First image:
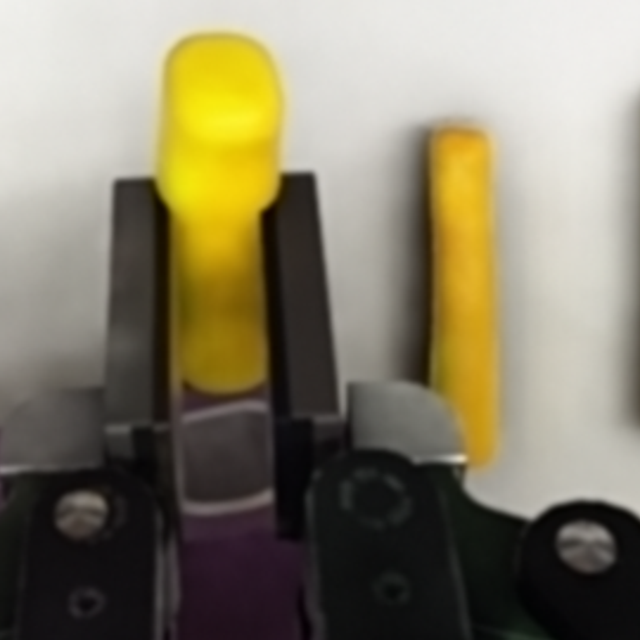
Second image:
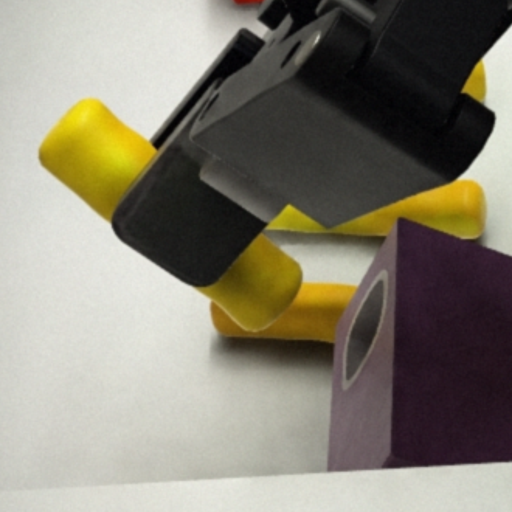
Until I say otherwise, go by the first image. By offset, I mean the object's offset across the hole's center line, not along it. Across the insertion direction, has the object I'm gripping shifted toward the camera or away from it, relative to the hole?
It has shifted away from the camera.
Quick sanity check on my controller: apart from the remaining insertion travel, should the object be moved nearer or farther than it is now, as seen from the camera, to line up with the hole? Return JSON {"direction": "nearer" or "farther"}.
{"direction": "nearer"}
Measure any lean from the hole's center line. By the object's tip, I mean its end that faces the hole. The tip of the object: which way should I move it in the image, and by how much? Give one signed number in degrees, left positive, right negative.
-9°
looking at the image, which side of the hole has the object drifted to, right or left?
right
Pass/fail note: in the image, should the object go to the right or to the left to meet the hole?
To the left
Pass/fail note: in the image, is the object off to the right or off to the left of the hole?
Off to the right
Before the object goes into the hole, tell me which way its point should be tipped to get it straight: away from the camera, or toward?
Toward
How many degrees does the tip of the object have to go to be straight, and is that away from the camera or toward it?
18°, toward the camera
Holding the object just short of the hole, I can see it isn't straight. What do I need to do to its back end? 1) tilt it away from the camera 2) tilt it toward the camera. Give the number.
1
